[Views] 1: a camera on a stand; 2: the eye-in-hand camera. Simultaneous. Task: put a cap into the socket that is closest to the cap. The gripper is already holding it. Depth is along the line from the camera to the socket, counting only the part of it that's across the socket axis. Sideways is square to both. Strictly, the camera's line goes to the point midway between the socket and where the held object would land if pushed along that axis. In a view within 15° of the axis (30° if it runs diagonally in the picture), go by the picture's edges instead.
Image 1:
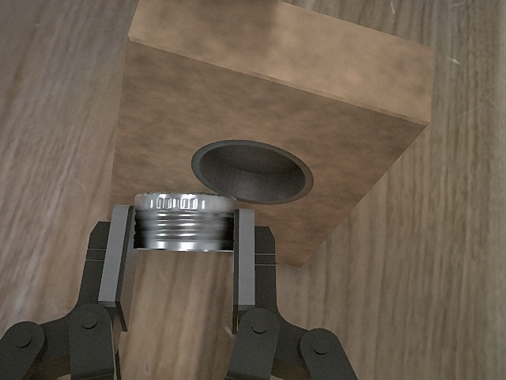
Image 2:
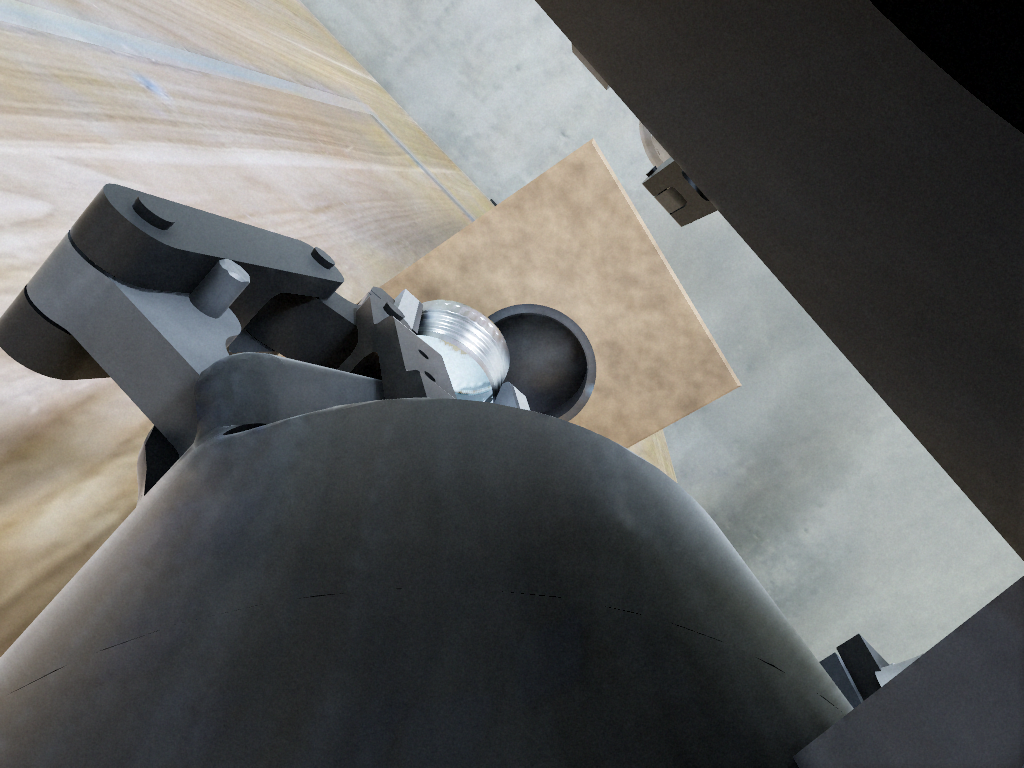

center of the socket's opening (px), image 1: (251, 174)
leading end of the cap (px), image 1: (186, 196)
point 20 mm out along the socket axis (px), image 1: (242, 227)
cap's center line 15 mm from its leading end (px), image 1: (184, 239)
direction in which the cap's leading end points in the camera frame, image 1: [0.02, -0.99, 0.11]
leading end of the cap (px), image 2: (454, 348)
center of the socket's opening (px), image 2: (528, 370)
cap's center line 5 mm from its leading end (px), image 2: (449, 358)
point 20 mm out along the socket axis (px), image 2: (522, 390)
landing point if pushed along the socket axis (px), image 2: (458, 342)
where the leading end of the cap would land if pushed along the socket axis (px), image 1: (190, 178)
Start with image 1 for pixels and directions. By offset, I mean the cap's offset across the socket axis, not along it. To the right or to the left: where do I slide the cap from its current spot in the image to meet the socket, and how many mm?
To the right, 20.4 mm
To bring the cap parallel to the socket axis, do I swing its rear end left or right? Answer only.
left
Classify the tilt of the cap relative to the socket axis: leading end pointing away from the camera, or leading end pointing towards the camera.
towards
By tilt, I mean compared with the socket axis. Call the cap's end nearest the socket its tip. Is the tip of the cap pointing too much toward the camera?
Yes
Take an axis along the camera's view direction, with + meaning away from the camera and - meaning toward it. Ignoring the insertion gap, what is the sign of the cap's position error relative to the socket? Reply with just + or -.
+
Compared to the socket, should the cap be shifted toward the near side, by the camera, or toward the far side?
Toward the near side, 11.6 mm.
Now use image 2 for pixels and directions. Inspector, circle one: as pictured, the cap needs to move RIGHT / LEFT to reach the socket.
Right
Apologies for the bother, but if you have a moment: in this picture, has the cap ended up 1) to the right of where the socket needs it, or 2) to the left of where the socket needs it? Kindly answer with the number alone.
2
